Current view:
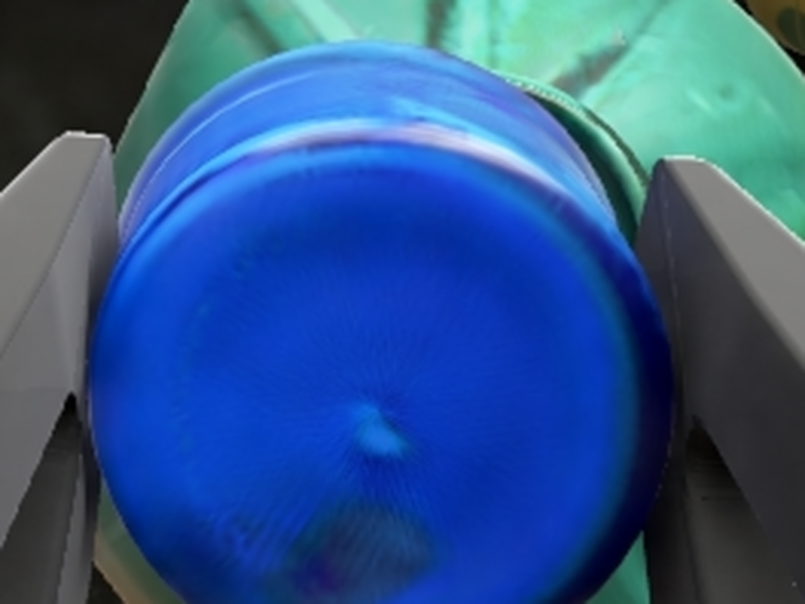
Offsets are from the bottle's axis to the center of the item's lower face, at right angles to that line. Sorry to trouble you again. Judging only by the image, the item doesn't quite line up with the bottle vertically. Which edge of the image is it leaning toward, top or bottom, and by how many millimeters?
Bottom, 3.1 mm

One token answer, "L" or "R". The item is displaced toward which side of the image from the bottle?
L

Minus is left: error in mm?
-8.8 mm

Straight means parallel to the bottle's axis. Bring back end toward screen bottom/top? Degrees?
Toward screen top, 23°

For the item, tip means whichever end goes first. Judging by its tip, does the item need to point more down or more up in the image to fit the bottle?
down

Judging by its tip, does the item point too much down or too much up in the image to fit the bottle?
up

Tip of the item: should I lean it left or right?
Right.
